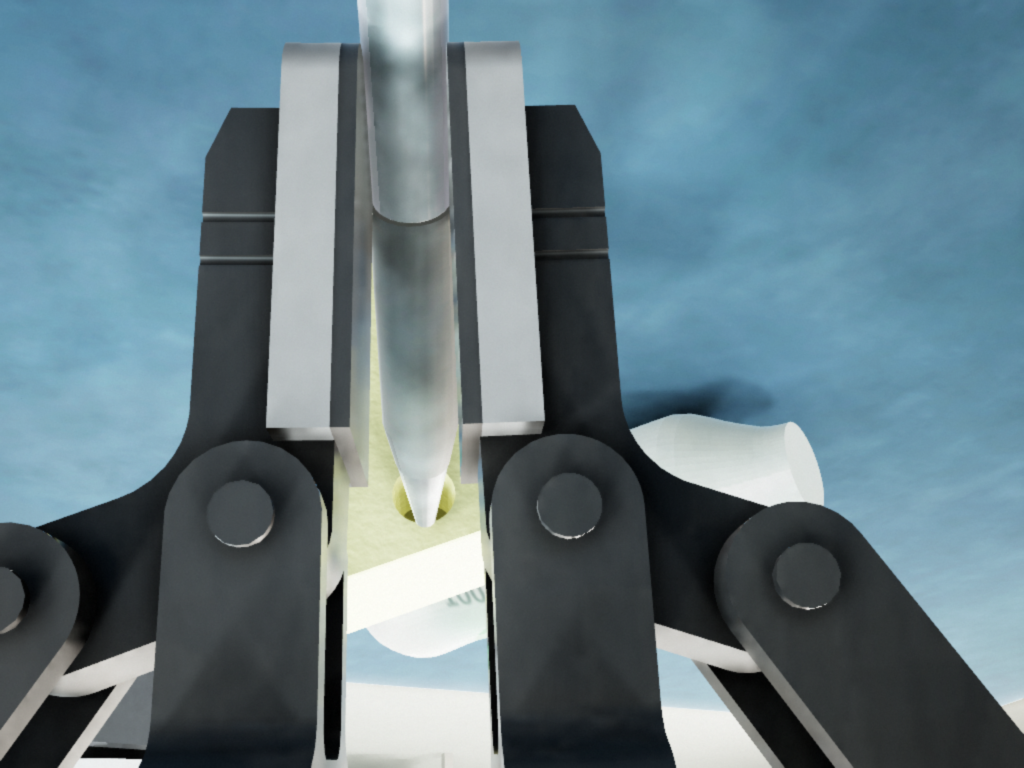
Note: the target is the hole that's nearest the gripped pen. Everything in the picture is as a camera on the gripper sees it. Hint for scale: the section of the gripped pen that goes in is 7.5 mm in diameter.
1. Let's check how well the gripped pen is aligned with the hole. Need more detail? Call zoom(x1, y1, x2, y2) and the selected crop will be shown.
zoom(280, 330, 590, 640)
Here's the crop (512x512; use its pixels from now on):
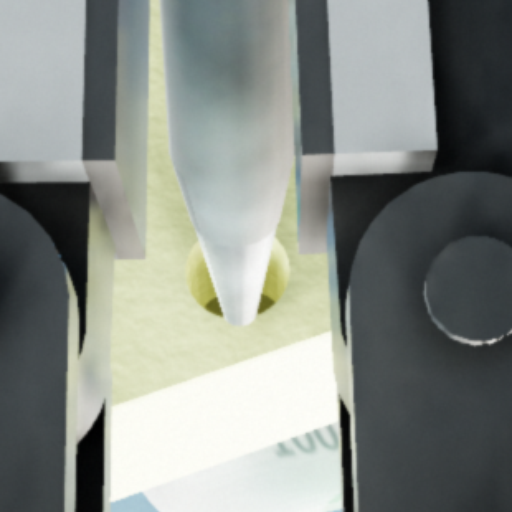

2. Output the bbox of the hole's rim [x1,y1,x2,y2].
[185, 223, 289, 319]

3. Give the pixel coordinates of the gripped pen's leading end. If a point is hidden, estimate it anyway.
(240, 312)

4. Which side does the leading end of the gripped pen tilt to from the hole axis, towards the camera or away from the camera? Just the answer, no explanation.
Towards

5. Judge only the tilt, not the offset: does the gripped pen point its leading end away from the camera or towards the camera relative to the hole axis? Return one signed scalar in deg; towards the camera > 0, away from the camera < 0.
+14.8

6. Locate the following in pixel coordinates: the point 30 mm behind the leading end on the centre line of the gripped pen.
(229, 60)

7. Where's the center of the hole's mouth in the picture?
(237, 270)

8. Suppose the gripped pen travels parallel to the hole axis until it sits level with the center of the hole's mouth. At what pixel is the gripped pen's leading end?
(240, 316)

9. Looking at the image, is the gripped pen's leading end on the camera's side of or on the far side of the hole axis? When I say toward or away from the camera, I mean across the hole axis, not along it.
Camera's side

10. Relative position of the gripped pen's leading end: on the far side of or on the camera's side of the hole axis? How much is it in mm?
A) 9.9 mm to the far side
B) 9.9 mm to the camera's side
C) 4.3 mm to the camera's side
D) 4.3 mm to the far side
C

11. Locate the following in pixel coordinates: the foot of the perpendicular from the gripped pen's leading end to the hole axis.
(237, 266)
